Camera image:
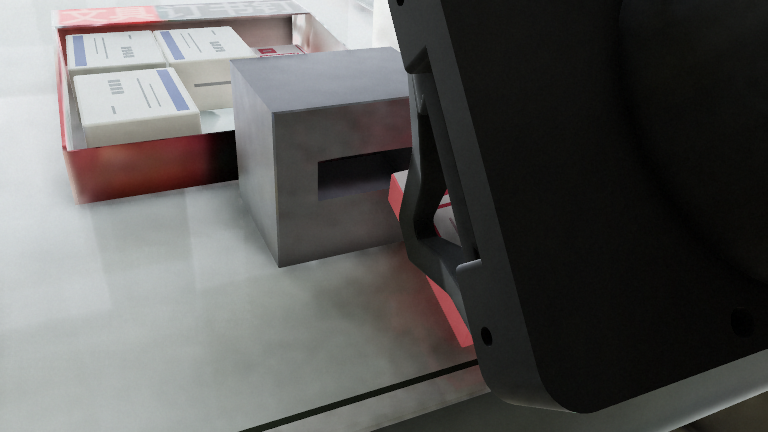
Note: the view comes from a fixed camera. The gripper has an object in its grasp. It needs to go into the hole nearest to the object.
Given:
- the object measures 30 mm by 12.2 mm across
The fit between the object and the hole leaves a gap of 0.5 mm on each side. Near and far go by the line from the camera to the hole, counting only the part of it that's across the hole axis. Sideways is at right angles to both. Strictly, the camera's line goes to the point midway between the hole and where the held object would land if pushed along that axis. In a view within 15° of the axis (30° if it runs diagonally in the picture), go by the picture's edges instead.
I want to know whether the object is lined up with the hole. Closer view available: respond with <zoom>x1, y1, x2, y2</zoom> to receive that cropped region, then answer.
<zoom>280, 30, 580, 330</zoom>
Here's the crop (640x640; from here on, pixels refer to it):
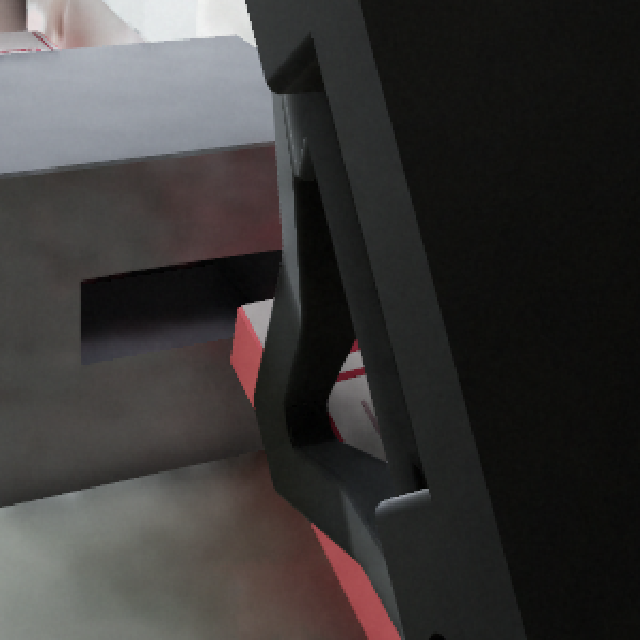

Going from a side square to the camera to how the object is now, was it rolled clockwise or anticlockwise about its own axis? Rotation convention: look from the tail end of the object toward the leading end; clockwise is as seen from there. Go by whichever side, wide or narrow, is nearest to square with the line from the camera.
clockwise

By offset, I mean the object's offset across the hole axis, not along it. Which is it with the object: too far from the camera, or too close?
Too far from the camera, 15.3 mm.

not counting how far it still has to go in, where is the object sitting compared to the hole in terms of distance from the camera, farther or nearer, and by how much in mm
farther, 15.3 mm

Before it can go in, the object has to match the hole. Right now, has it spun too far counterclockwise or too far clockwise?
counterclockwise

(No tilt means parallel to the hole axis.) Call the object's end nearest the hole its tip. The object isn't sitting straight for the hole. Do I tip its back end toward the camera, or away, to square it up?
Toward

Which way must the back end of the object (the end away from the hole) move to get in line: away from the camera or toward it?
Toward it
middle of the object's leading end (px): (328, 310)
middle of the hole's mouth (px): (184, 305)
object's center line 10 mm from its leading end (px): (357, 361)
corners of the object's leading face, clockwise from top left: (236, 306), (428, 259), (412, 313), (229, 361)
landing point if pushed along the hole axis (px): (311, 294)
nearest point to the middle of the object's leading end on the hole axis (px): (199, 321)
